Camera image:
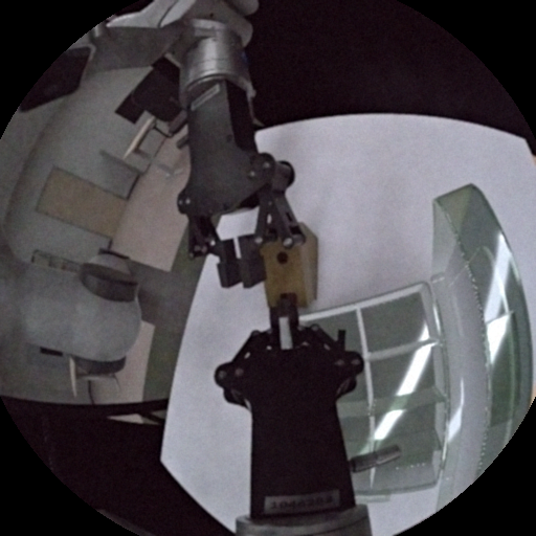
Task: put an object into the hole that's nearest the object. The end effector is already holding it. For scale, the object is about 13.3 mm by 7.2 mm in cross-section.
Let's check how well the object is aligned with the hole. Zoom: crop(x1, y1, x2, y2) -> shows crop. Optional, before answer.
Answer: crop(220, 250, 330, 360)
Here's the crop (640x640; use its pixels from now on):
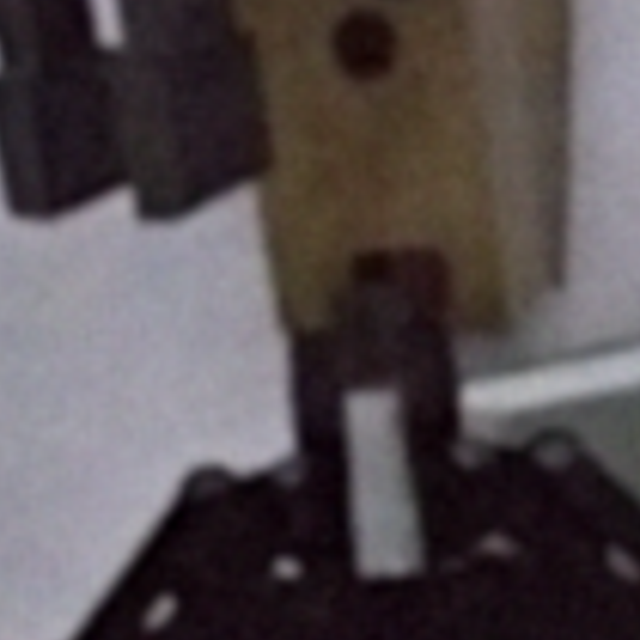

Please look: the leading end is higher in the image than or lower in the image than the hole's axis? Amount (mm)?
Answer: 0.8 mm lower

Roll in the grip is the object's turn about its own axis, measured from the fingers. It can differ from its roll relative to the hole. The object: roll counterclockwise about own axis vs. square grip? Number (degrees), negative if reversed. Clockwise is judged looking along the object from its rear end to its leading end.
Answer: 2

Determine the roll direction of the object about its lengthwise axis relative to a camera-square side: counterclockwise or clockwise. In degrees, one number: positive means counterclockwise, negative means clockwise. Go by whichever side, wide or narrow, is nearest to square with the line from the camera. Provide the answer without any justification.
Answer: 0

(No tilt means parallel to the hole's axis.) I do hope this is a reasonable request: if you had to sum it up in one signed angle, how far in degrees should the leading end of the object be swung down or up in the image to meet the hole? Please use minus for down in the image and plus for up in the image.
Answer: -4°

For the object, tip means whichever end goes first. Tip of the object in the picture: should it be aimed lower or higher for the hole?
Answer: lower

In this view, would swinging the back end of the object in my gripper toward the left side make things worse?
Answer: No

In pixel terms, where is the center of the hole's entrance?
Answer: (401, 283)

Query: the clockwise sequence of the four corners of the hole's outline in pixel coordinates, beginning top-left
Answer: (347, 251), (446, 248), (455, 315), (358, 316)

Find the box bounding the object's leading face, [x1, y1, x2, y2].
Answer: [318, 280, 406, 330]

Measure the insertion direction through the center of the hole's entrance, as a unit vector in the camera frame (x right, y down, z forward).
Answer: [0.45, -0.20, 0.87]

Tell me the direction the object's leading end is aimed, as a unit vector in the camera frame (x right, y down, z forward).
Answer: [0.01, -0.29, 0.96]

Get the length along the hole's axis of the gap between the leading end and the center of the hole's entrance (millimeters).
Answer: 9.7

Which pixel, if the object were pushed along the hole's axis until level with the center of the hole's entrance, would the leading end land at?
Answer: (385, 285)

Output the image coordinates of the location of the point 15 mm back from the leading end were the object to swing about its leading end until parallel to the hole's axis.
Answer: (323, 339)
